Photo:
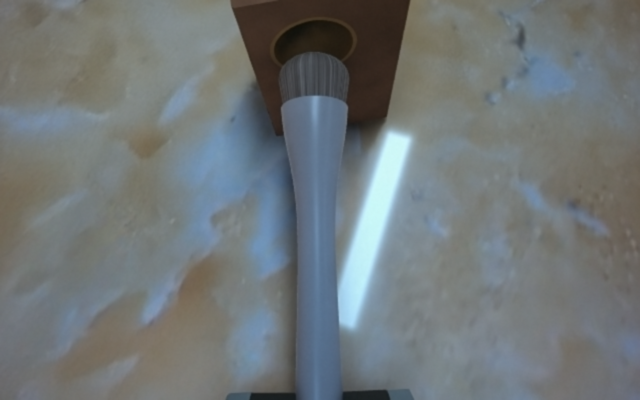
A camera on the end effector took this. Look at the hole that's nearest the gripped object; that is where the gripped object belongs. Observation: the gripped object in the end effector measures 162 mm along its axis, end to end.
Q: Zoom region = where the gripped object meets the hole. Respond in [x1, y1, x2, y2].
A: [200, 0, 520, 320]
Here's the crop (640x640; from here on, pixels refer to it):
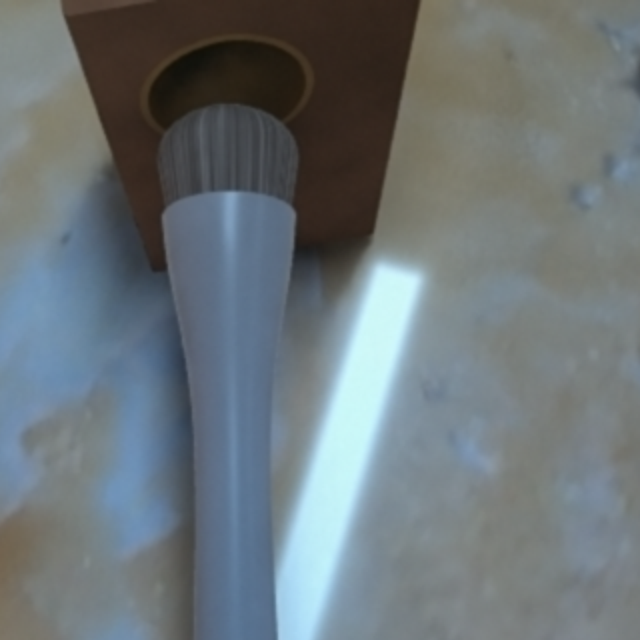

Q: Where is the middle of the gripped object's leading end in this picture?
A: (227, 114)

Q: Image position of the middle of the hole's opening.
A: (227, 95)

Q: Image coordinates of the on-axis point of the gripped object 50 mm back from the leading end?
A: (234, 530)

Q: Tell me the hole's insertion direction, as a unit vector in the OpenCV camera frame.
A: [-0.16, -0.93, 0.33]

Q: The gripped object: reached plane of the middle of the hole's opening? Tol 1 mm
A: yes

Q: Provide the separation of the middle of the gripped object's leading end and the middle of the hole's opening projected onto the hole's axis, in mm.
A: 1 mm

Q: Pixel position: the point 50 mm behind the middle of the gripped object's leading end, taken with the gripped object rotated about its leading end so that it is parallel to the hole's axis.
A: (305, 516)

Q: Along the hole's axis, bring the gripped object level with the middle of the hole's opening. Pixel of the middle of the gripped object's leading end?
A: (226, 109)

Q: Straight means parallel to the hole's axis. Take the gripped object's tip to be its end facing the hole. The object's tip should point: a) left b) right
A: a

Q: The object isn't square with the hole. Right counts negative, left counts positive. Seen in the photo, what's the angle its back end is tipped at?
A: 9°

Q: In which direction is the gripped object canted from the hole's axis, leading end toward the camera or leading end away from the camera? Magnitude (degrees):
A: toward, 10 deg

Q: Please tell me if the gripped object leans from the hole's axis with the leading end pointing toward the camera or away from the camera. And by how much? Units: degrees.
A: toward, 10 deg

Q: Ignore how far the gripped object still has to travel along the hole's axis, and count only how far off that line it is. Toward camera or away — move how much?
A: 2 mm toward the camera.

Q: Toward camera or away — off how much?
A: 2 mm away from the camera.
